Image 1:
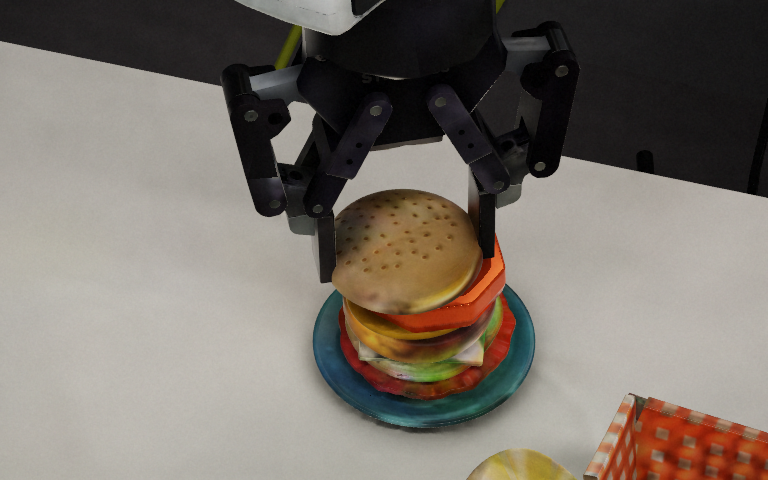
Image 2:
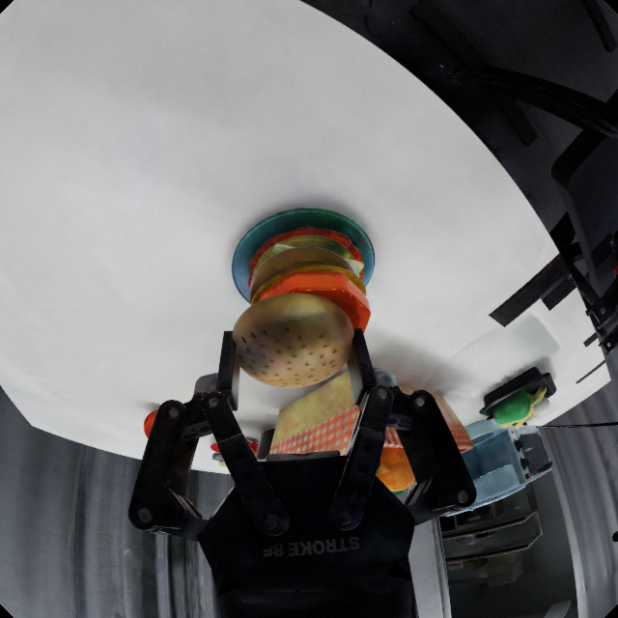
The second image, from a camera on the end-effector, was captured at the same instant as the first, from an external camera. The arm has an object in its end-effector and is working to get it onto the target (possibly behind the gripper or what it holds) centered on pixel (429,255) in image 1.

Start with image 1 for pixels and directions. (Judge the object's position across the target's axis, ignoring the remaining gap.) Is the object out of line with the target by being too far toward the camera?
Yes

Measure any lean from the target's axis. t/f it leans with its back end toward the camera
false

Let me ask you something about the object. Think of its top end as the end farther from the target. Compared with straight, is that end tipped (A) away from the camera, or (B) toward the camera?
A

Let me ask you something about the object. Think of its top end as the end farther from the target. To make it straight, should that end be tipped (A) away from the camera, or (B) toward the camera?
B

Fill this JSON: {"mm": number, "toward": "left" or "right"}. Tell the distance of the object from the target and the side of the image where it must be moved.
{"mm": 11.5, "toward": "right"}

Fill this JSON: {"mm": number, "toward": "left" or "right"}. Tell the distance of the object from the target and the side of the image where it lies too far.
{"mm": 11.5, "toward": "left"}

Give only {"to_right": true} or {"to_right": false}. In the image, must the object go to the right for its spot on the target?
{"to_right": true}
